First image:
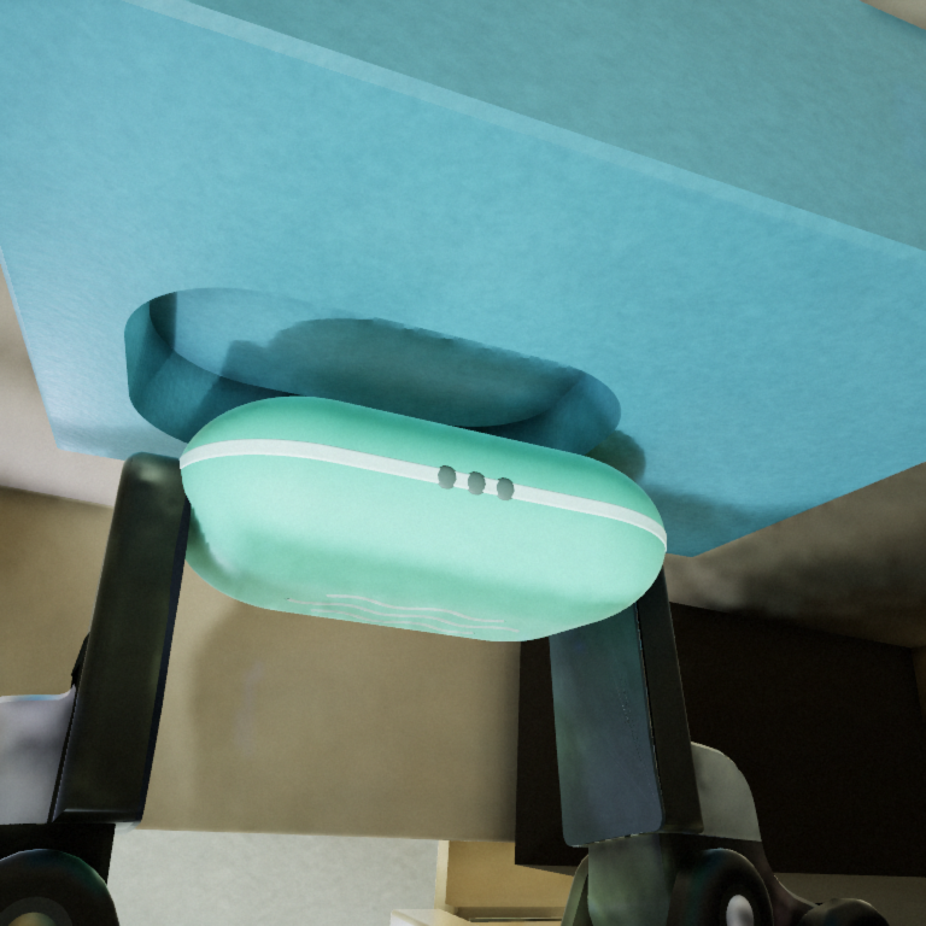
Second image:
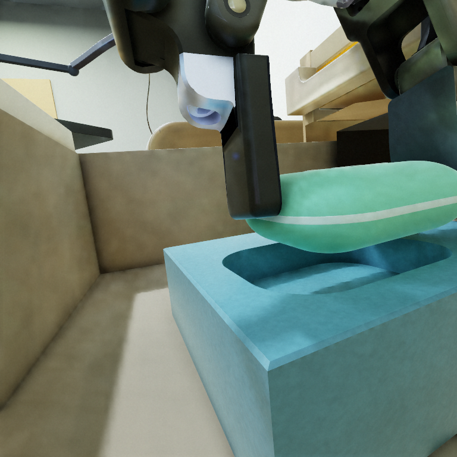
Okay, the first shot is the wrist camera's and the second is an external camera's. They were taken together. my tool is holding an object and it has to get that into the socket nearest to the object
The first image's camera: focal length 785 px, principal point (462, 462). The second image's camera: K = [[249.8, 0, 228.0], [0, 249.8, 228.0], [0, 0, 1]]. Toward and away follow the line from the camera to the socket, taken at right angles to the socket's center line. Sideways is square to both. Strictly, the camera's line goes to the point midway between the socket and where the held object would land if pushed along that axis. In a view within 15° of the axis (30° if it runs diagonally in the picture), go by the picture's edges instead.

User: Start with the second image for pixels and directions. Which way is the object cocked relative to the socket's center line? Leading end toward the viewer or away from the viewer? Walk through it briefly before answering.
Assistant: If it were straight, the object would be seen about 79° from end-on
It's seen about 77° from end-on
Its rear end leans 79 - 77 = 2° toward the viewer, so its leading end points away from the viewer
So: away

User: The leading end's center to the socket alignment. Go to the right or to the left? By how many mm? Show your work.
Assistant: Leading end at (346, 235), socket at (326, 253)
Gap along the axis ≈ 4.4 mm
Pushed straight in, it lands at (346, 249)
Its miss has a component of 20.9 px to the right
Scale that way ≈ 3.43 px/mm
Offset = 20.9 / 3.43 = 6.1 mm
So: 6.1 mm left

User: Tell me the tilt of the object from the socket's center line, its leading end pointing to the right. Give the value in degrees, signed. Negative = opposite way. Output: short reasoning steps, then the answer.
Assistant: Leading end at (346, 235)
20 mm back along its center line: (345, 171)
If it were straight, that would be at (344, 171)
The difference has a component of 0.7 px to the right
At about 3.62 px/mm, that's 0.7 / 3.62 = 0.2 mm
Its rear end leans asin(0.2 / 20) = 1° that way, so its leading end points to the left
So: -1

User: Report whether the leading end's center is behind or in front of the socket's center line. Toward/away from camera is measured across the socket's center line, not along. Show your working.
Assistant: The second image: leading end at (346, 235), socket at (326, 253)
The first image: leading end at (423, 459), socket at (372, 416)
Let g be the gap along the axis, d the offset away from the second image's camera, and s the offset to the right in the second image
s ≈ 6.1 mm
In the second image it looks 5.5 mm out along the axis: 0.97 g + 0.26 d - 0.01 s = 5.5
In the first image it looks 7.5 mm across the axis (right is positive): 0.83 d + 0.55 s = 7.5
Solving: g = 4.4 mm, d = 5.0 mm
So: behind

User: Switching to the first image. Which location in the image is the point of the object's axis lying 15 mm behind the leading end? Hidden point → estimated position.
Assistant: (411, 567)

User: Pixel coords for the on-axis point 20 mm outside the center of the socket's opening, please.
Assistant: (356, 560)

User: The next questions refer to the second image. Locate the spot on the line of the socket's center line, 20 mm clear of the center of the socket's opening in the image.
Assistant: (323, 188)

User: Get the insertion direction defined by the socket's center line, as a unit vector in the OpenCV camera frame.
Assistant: [0.10, 0.98, 0.15]

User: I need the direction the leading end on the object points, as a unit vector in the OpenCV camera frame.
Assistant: [0.10, 0.98, 0.18]

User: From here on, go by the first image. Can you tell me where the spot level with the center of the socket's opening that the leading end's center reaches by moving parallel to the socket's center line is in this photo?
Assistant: (425, 430)

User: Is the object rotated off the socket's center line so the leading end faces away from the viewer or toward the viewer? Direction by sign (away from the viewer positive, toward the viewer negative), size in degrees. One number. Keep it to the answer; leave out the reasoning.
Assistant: -1
